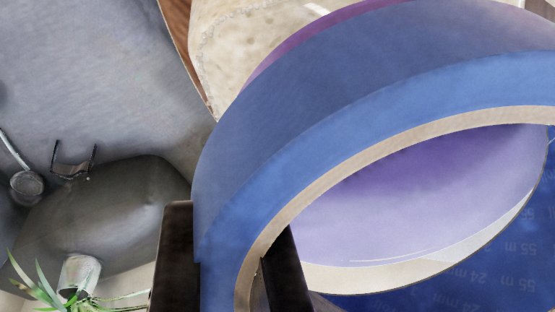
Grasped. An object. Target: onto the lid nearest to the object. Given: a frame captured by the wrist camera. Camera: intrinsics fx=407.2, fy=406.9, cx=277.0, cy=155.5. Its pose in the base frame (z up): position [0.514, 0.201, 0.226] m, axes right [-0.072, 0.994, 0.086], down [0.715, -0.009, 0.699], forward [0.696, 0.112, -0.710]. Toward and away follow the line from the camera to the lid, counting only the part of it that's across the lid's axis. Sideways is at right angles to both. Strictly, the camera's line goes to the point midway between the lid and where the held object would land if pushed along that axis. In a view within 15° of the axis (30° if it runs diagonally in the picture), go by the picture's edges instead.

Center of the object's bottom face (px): (394, 201)
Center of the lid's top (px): (392, 182)
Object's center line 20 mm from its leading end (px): (430, 268)
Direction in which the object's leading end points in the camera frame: [-0.15, -0.60, 0.78]
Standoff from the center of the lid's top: 0.0120 m
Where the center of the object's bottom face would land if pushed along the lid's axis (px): (381, 166)
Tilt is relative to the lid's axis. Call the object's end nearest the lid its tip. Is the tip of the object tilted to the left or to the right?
The tip is tilted to the left.
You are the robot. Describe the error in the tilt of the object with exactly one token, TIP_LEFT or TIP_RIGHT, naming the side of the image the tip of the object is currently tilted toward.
TIP_LEFT
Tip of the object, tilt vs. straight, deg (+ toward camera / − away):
-5°
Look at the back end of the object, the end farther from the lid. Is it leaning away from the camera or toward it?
Toward it
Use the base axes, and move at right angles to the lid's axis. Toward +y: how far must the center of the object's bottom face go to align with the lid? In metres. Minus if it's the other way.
0.0051
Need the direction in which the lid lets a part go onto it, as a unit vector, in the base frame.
[0.00, 0.00, -1.00]
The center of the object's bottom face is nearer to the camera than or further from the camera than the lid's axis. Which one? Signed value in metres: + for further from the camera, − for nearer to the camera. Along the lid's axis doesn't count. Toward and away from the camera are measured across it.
-0.0082
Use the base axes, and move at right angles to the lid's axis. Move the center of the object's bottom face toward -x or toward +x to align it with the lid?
+x
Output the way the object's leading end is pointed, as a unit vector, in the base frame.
[0.12, -0.06, -0.99]
